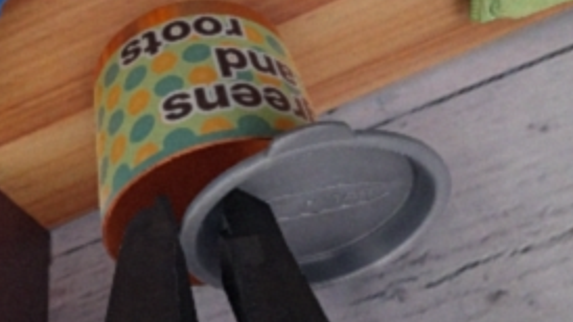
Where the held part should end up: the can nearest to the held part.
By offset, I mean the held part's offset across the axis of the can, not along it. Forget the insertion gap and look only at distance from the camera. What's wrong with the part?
Too close to the camera.
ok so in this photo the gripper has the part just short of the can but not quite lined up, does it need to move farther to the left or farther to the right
farther to the left
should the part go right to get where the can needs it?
no
